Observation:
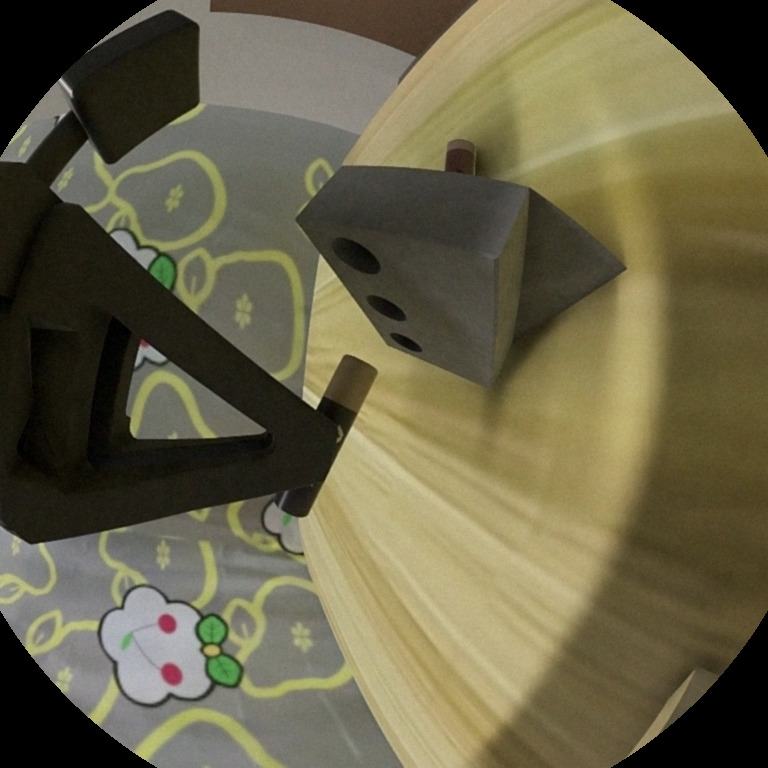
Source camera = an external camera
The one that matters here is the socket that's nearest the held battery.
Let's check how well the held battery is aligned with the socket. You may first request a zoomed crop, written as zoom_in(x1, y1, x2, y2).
zoom_in(240, 280, 410, 450)
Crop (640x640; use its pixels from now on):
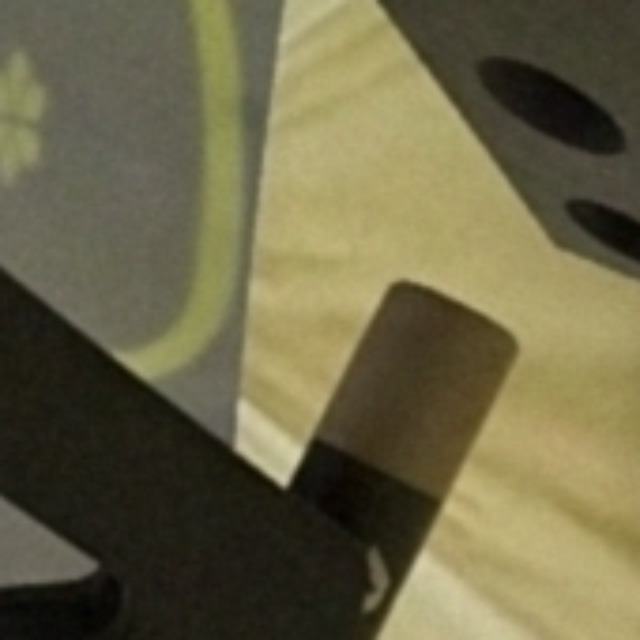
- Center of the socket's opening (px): (550, 107)
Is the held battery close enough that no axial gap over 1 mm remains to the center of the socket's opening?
No
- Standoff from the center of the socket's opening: 15 mm
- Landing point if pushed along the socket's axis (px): (563, 129)
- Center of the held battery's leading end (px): (458, 311)
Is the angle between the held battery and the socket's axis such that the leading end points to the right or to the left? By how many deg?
Left, 2°
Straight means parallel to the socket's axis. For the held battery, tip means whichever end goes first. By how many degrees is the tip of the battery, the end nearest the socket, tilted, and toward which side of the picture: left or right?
2° to the left
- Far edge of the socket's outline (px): (537, 131)
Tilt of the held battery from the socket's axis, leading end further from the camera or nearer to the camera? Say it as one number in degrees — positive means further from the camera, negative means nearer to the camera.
0
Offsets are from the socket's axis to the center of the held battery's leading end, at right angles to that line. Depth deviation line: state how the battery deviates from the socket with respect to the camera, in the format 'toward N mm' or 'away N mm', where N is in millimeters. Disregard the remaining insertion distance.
away 3 mm
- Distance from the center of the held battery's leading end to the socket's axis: 3 mm
